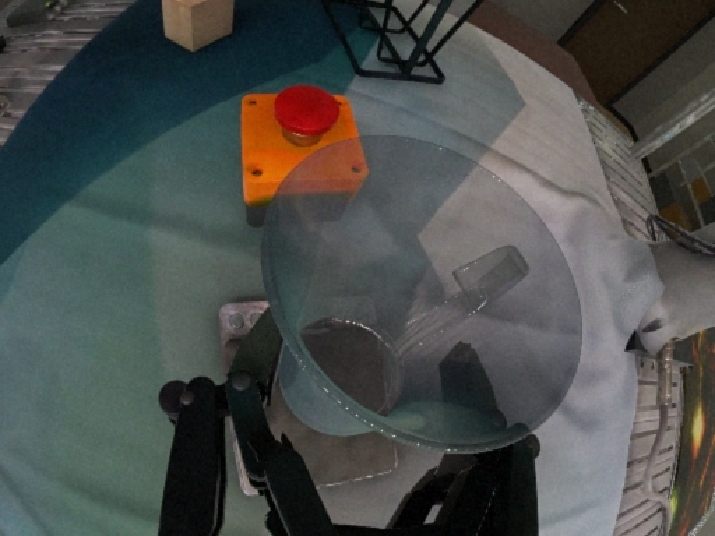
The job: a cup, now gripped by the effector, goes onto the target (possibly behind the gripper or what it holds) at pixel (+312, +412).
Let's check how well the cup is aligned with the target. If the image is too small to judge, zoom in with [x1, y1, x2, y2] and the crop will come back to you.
[130, 156, 510, 536]
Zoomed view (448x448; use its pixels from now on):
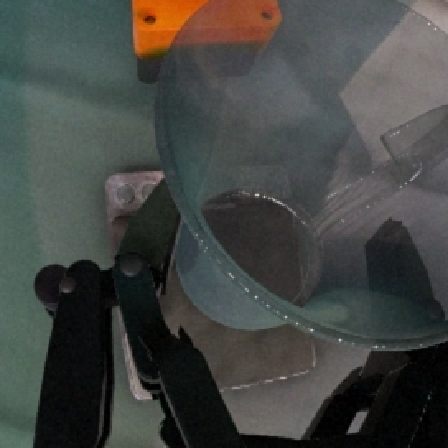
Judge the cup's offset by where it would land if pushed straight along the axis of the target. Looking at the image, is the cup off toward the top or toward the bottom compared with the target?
It's off toward the top of the image.
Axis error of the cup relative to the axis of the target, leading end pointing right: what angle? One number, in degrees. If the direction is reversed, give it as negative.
1.1
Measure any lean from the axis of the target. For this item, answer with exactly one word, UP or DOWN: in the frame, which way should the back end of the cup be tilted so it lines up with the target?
DOWN
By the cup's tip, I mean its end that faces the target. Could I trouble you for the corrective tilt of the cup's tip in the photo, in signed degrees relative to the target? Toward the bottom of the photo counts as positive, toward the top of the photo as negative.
-12.7°
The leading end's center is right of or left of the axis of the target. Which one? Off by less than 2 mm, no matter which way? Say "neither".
Right
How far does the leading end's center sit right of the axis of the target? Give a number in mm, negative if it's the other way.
13
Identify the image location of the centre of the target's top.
(215, 302)
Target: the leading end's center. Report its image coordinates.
(249, 257)
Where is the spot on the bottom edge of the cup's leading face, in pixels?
(252, 330)
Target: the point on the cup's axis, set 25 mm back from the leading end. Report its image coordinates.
(262, 245)
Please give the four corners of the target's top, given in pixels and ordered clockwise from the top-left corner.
(109, 215), (291, 200), (316, 370), (136, 402)
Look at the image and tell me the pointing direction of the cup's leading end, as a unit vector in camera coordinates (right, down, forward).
[-0.26, 0.51, 0.82]
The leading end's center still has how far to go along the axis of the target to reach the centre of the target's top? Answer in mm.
Hard to tell when looking along the axis: about 3 to 24 mm. A look from the side would help.
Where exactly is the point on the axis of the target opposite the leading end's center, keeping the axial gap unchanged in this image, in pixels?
(222, 307)
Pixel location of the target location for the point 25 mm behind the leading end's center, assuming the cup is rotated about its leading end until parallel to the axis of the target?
(263, 258)
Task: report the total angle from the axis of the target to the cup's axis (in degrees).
12.8
